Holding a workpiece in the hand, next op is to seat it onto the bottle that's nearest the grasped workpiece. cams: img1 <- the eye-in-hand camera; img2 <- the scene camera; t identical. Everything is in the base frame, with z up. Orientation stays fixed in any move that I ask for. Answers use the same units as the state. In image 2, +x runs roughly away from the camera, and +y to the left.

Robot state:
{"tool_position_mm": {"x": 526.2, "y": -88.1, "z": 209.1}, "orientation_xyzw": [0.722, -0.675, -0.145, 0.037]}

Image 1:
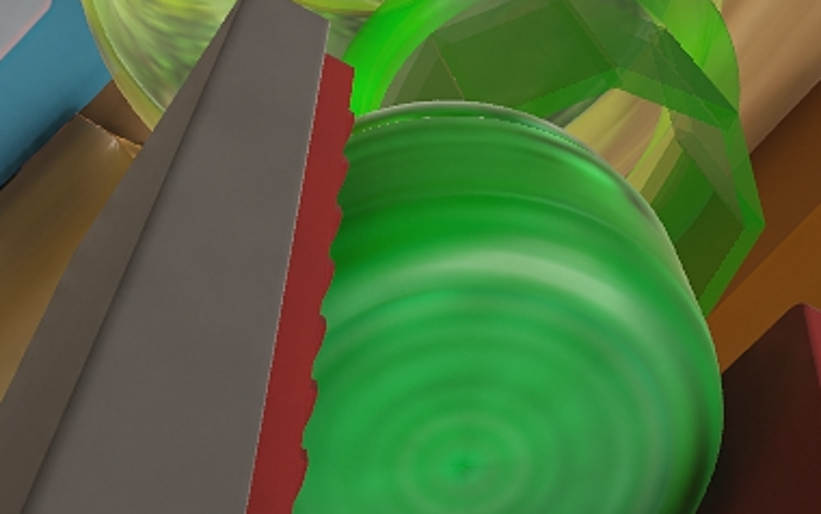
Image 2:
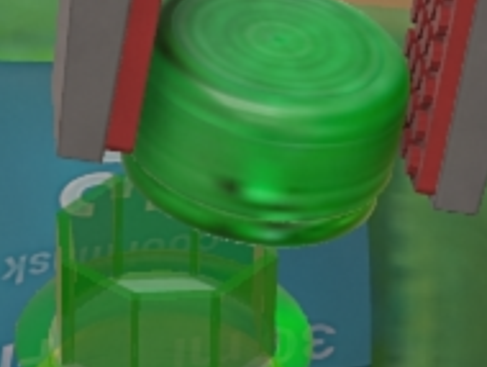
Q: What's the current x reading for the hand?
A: 526.2 mm
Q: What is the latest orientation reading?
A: [0.722, -0.675, -0.145, 0.037]
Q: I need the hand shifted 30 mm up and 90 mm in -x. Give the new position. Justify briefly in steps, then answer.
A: Now at {"x": 526.2, "y": -88.1, "z": 209.1}
Move by {"x": -90.0, "y": 0.0, "z": 30.0}
x: 526.2 - 90.0 = 436.2
y: -88.1 + 0.0 = -88.1
z: 209.1 + 30.0 = 239.1
Answer: {"x": 436.2, "y": -88.1, "z": 239.1}
